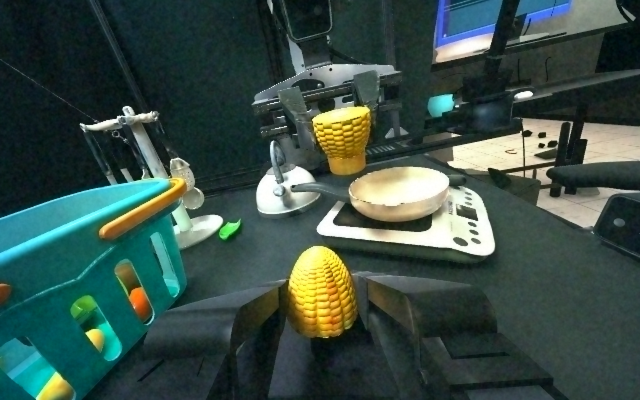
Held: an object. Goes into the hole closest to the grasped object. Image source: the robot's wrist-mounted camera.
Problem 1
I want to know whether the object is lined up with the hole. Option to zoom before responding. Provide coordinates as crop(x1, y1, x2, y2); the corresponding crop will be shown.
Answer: crop(240, 180, 460, 400)
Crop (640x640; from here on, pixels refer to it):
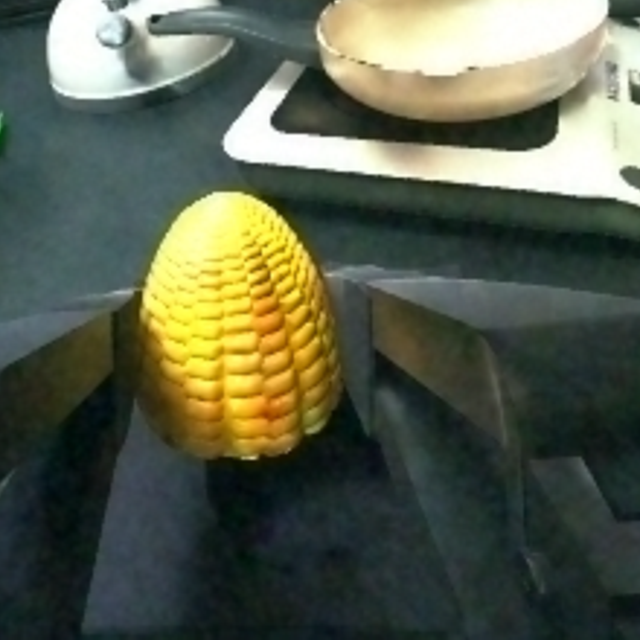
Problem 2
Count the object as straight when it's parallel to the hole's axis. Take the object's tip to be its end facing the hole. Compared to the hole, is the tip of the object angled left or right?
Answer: Left.
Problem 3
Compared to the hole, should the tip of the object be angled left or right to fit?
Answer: Right.
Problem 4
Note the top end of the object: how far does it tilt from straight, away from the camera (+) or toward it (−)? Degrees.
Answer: 8°
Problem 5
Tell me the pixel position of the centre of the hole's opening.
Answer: (304, 454)
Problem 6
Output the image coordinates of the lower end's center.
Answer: (239, 379)
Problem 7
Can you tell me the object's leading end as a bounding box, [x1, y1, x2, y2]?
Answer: [136, 315, 342, 463]
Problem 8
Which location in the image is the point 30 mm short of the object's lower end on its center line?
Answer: (227, 239)
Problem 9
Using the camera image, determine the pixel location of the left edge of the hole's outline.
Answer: (204, 484)
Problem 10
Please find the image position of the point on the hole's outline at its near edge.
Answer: (336, 564)
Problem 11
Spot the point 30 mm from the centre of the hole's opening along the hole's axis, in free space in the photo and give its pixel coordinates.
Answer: (280, 349)
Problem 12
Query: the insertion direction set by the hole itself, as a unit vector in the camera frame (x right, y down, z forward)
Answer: [0.20, 0.90, 0.40]
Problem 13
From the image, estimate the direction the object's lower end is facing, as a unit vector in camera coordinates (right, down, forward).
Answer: [0.08, 0.97, 0.25]
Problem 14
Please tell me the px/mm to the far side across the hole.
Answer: 4.7
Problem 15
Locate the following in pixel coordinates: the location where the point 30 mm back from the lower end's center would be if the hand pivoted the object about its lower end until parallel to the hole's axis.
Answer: (206, 258)
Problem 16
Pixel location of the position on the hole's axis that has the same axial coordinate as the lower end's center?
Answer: (285, 372)
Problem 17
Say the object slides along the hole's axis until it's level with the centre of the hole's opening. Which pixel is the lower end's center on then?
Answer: (261, 460)
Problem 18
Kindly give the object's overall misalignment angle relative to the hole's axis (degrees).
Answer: 12 degrees
